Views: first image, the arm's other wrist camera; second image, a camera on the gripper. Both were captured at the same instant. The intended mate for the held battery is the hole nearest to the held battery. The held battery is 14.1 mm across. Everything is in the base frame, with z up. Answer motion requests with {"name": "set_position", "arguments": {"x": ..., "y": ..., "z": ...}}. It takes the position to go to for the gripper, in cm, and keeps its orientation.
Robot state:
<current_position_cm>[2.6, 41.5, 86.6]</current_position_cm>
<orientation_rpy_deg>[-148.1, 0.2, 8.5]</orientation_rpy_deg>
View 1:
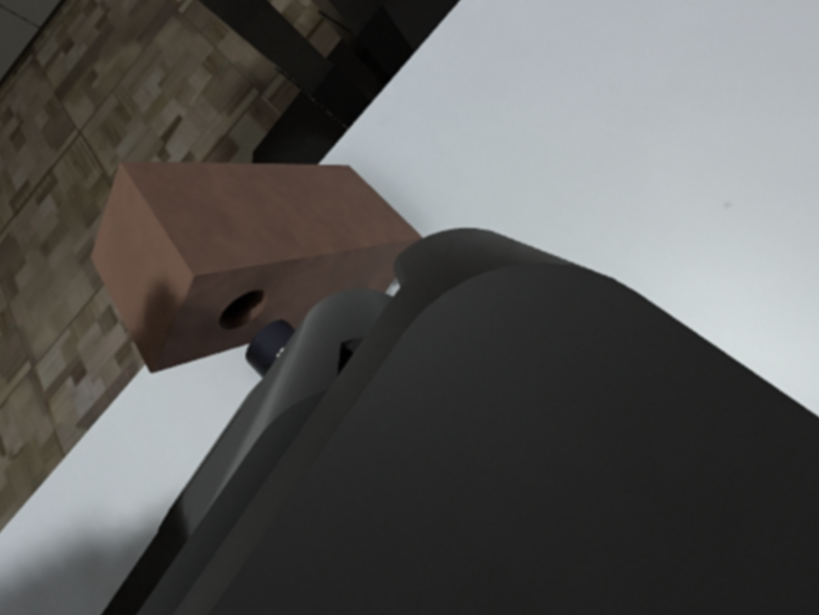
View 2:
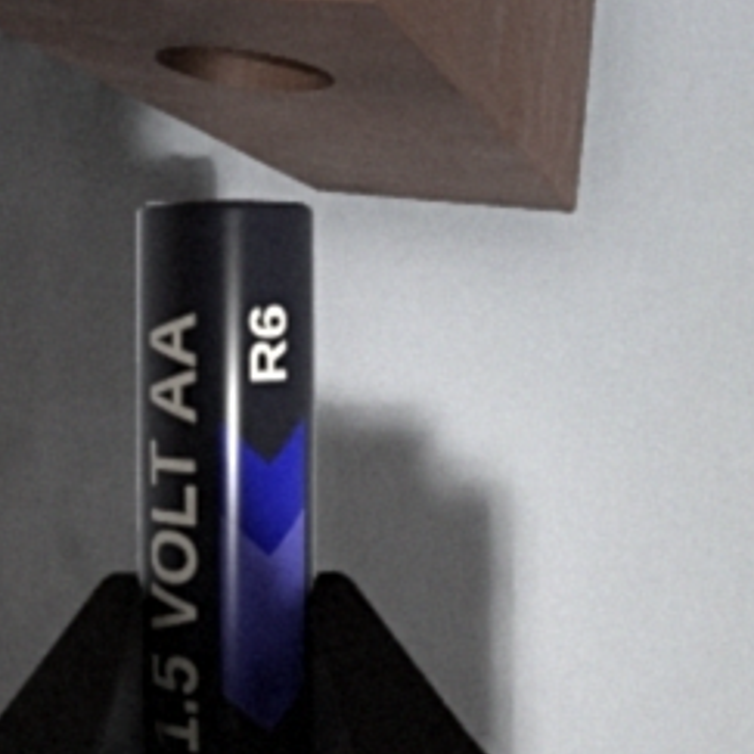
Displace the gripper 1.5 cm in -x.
{"name": "set_position", "arguments": {"x": 1.1, "y": 41.5, "z": 86.6}}

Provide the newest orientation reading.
[-148.1, 0.2, 8.5]
